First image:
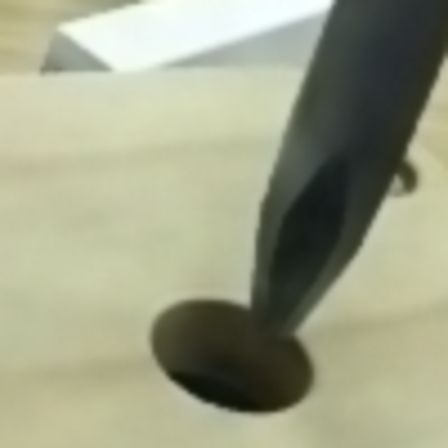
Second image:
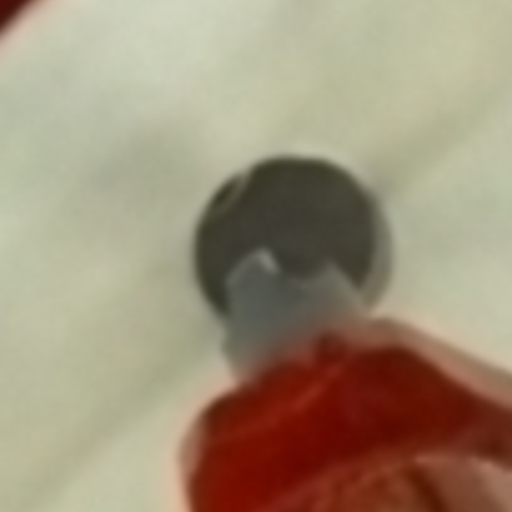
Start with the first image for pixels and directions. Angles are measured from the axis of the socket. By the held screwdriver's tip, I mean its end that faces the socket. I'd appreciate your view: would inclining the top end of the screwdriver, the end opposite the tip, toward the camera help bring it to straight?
Yes
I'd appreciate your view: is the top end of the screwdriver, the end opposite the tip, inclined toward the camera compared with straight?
No
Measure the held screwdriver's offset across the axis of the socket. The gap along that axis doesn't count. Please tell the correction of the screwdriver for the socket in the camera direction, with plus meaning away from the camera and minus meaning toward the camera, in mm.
-1.5 mm
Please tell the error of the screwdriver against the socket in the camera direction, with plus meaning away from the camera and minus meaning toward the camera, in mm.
+1.5 mm
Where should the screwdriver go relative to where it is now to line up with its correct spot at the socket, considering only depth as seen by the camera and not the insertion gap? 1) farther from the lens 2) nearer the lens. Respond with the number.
2
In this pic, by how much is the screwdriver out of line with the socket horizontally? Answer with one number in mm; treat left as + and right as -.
-2.1 mm
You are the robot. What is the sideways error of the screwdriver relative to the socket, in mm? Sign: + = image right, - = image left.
+2.1 mm
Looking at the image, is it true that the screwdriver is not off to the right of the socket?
No
